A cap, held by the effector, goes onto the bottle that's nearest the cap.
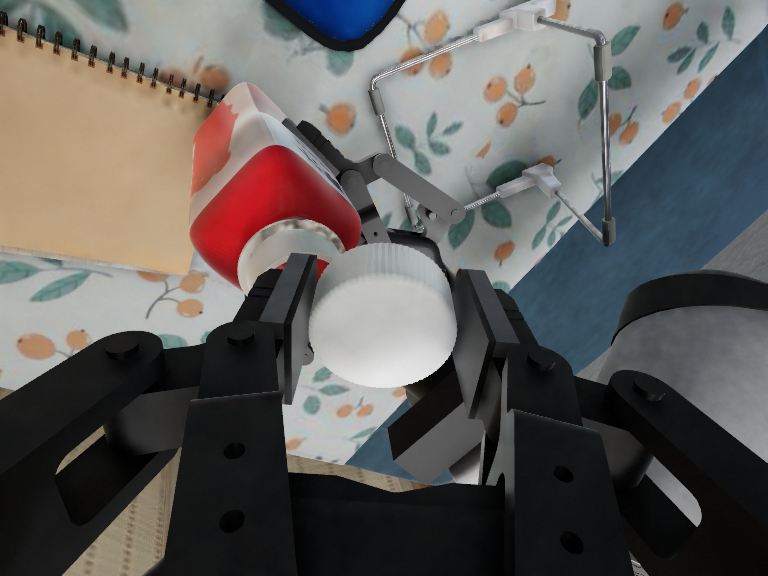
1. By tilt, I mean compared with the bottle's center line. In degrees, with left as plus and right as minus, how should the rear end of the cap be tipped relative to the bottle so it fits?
-19°
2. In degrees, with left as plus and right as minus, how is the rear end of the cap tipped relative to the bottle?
+19°
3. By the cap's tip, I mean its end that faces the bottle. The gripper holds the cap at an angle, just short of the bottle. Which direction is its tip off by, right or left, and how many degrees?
Right, 19 degrees
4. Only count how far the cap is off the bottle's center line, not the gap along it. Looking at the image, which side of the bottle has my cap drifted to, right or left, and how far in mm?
Right, 22.1 mm
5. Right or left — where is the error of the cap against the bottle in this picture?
Right
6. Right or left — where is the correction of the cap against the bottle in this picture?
Left
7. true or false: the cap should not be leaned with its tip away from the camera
true
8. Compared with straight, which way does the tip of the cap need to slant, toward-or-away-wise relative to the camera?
Toward the camera
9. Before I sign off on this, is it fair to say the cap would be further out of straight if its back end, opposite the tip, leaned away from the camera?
No
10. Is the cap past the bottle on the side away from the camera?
No
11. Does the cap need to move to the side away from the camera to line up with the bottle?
Yes
